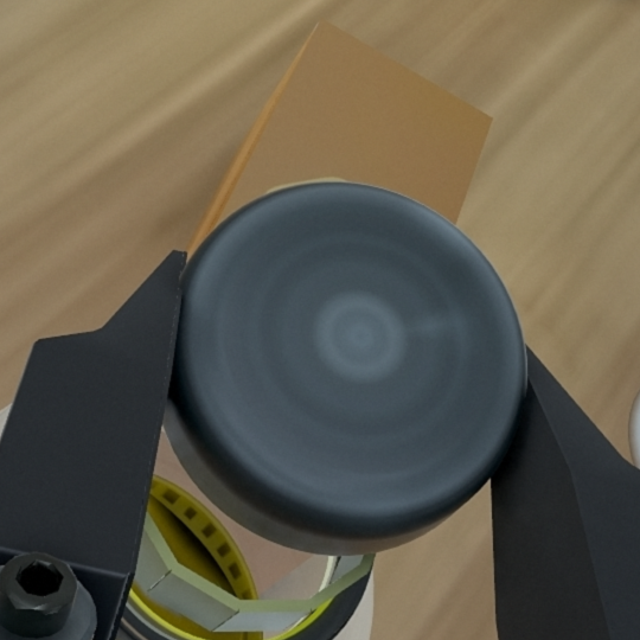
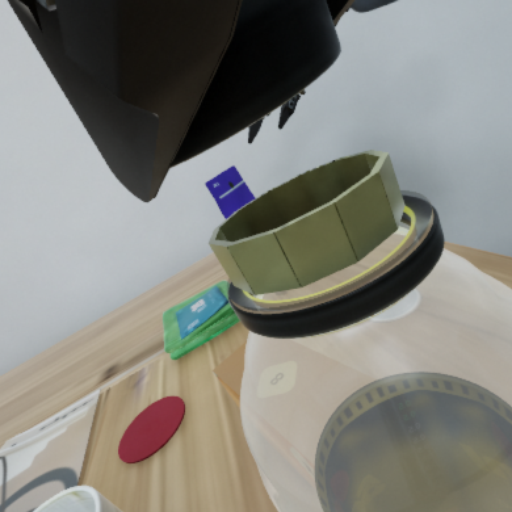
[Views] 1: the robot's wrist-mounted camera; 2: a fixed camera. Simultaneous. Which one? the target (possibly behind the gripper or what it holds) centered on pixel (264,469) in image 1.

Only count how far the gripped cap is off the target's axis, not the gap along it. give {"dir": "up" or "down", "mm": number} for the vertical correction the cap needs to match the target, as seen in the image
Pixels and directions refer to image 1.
{"dir": "down", "mm": 5.5}

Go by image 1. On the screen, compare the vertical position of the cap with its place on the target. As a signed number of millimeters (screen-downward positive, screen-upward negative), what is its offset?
-5.5 mm

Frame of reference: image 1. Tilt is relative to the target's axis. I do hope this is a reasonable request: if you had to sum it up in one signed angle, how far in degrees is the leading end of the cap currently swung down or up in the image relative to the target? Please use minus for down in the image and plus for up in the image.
+5°

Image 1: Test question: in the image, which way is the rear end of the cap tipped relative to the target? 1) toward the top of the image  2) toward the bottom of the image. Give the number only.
2
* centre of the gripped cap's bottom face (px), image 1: (330, 376)
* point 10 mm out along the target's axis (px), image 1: (294, 441)
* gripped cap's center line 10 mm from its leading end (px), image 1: (352, 347)
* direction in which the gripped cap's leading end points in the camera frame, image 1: [-0.23, 0.44, 0.87]
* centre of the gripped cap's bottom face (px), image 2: (231, 112)
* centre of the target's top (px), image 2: (291, 195)
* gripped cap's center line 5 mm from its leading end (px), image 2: (216, 83)
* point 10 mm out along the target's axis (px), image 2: (267, 143)
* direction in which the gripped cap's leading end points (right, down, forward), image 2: [0.45, 0.70, 0.55]
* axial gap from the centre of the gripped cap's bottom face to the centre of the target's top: 17.2 mm
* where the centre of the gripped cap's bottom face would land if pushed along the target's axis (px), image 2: (273, 199)
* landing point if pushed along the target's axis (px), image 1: (277, 429)

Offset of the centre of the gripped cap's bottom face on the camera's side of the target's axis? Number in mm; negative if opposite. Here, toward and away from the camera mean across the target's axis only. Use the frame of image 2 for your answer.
-4.6

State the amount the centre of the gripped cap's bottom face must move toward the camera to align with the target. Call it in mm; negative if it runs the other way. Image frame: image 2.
4.6

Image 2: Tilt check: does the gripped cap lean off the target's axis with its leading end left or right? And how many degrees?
right, 1 degree
